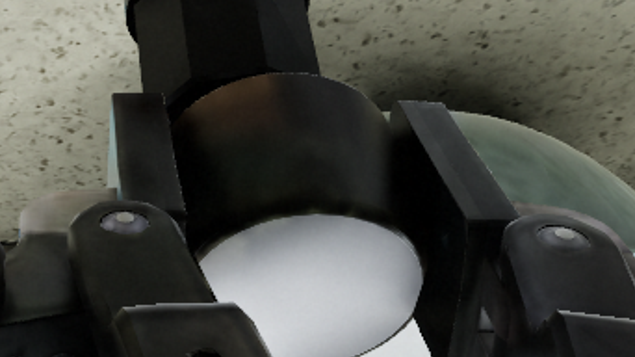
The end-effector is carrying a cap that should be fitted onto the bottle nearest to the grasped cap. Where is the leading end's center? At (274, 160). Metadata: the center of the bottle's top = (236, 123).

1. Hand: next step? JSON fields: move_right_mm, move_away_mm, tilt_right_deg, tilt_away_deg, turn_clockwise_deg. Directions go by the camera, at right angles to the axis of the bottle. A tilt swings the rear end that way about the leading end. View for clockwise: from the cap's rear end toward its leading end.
{"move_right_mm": -4.6, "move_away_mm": 2.4, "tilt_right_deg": 0, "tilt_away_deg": 13, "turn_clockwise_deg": 0}
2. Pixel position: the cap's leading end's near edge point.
(260, 72)
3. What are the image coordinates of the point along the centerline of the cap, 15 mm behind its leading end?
(288, 239)
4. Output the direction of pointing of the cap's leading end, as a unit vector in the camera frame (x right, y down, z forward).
[0.00, -0.64, 0.77]
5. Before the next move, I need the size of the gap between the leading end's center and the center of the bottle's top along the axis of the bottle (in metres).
0.009
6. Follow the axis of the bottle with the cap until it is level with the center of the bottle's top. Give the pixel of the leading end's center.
(265, 109)
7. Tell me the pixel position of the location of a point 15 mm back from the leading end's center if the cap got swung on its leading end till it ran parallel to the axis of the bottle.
(291, 253)
